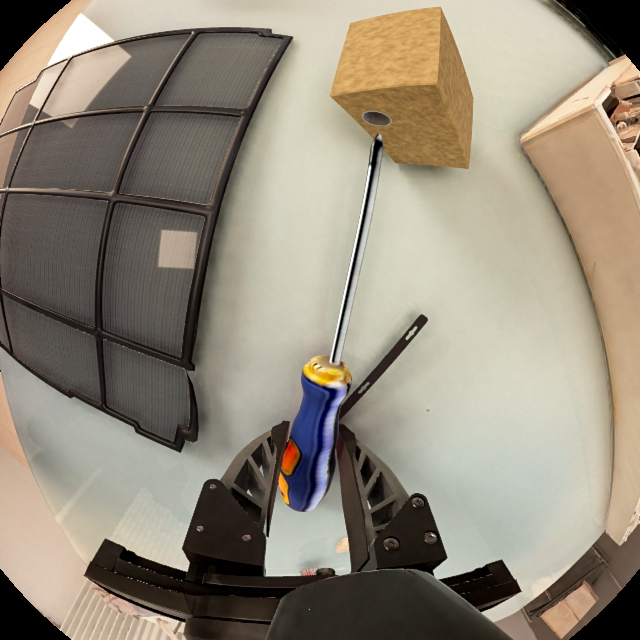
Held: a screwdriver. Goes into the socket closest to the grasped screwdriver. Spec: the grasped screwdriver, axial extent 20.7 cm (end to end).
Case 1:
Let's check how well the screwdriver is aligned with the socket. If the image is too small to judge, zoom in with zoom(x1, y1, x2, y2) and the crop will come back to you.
zoom(330, 80, 440, 190)
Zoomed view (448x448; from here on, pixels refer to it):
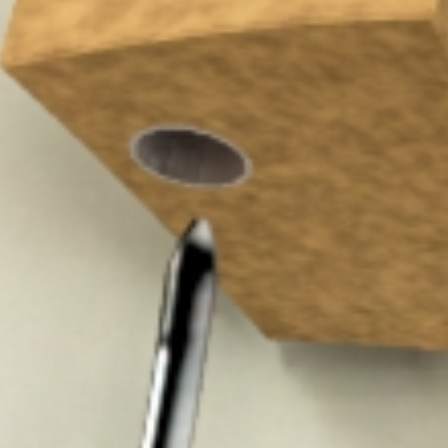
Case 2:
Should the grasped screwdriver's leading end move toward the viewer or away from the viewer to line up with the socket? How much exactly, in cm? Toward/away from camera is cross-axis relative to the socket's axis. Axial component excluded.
0.0 cm
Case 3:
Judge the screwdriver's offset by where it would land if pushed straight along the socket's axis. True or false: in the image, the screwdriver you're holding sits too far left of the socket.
False
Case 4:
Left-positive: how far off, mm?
-2 mm
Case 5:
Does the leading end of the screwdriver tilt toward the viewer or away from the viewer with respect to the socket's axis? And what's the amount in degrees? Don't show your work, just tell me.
8° toward
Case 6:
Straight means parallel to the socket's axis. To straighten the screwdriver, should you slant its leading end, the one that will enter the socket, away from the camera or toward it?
away
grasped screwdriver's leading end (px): [201, 220]
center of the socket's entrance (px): [190, 158]
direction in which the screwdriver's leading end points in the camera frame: [0.17, -0.93, -0.33]
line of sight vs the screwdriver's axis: 70°
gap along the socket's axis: 0.7 cm
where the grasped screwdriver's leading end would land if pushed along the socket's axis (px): [212, 160]
